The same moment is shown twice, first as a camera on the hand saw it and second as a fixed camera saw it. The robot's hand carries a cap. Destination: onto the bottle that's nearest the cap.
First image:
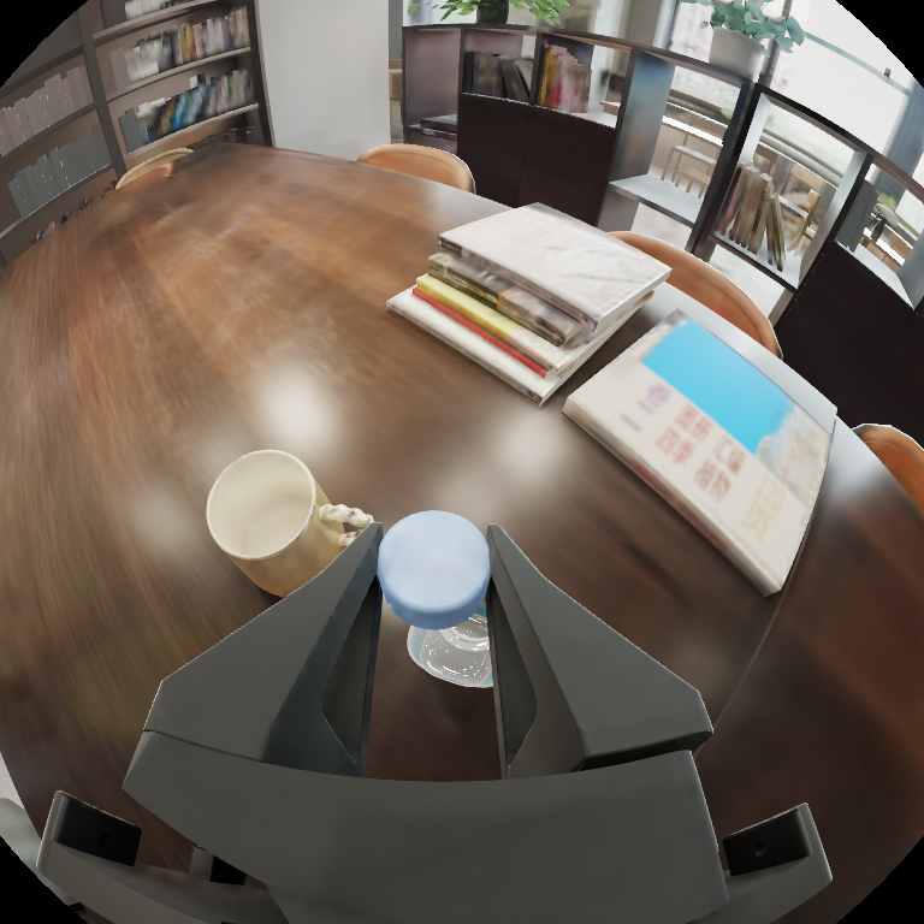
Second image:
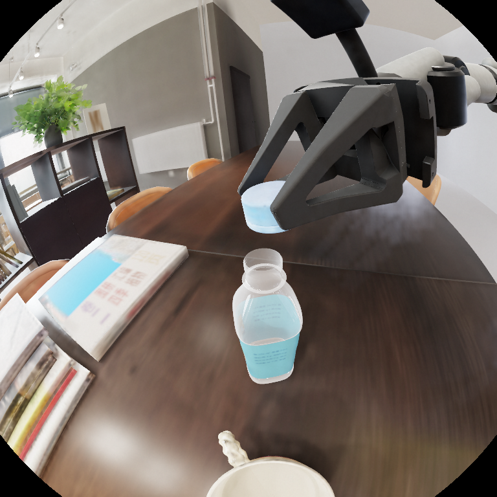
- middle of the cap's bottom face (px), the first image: (434, 580)
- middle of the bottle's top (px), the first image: (477, 605)
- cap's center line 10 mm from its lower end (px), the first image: (434, 566)
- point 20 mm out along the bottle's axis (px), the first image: (482, 592)
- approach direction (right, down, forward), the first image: [-0.05, 0.53, 0.84]
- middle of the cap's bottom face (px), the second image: (274, 217)
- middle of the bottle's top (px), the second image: (262, 259)
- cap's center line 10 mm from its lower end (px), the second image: (272, 200)
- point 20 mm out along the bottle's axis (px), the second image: (260, 233)
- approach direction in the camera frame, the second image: [0.10, 0.83, 0.55]
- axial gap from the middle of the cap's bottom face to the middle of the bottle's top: 37 mm
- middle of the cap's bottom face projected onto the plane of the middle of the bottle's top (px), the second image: (276, 271)
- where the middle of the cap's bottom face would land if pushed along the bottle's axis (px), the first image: (436, 606)

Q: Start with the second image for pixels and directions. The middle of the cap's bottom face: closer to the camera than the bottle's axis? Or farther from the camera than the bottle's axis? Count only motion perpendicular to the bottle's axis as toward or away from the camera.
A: closer

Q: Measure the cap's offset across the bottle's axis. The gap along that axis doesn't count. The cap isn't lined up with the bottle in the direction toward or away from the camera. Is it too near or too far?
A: Too near

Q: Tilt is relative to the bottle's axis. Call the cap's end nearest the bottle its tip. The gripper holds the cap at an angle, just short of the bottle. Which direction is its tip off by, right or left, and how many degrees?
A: Right, 6 degrees

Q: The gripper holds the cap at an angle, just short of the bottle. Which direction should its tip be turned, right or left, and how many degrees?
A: Left, 6 degrees

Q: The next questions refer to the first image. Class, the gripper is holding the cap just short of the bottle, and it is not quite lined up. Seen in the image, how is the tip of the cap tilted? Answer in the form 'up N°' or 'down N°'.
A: down 7°
